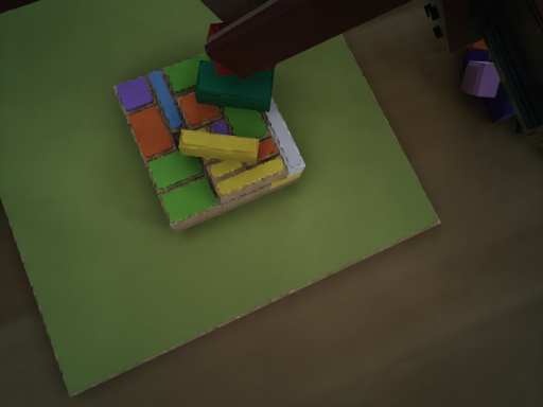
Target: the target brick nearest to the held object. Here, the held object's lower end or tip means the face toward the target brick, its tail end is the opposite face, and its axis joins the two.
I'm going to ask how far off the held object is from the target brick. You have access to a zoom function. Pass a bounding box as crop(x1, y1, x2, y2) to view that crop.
crop(180, 0, 320, 140)
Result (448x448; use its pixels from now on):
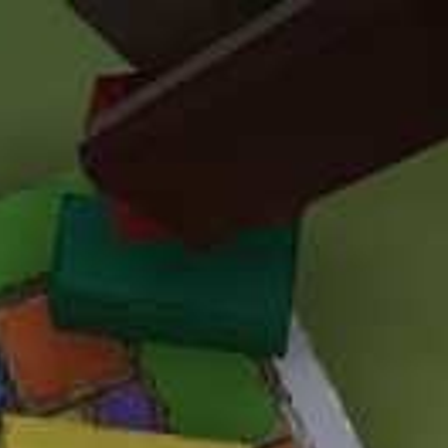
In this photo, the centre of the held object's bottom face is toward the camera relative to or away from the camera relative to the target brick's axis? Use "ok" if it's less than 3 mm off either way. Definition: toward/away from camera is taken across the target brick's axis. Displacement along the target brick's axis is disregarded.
away
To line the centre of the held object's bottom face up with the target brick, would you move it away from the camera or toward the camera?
toward
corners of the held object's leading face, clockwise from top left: [82, 128], [260, 114], [298, 222], [120, 243]
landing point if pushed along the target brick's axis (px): [193, 217]
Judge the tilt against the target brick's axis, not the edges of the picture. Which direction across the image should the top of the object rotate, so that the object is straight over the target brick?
Left
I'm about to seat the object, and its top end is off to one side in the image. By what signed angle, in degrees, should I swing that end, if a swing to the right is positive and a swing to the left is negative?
-14.6°
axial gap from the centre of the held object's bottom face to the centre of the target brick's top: 9.8 mm
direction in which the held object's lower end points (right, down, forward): [-0.32, 0.28, 0.91]
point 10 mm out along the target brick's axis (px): [173, 214]
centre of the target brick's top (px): [175, 254]
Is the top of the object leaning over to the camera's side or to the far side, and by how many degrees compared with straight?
To the far side, 4.9 degrees.
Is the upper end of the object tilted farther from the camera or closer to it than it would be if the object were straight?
farther
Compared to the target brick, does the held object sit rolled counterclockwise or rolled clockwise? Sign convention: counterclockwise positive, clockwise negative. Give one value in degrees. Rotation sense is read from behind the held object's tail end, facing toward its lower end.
23.8
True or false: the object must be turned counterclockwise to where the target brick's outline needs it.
False
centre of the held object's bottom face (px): [192, 176]
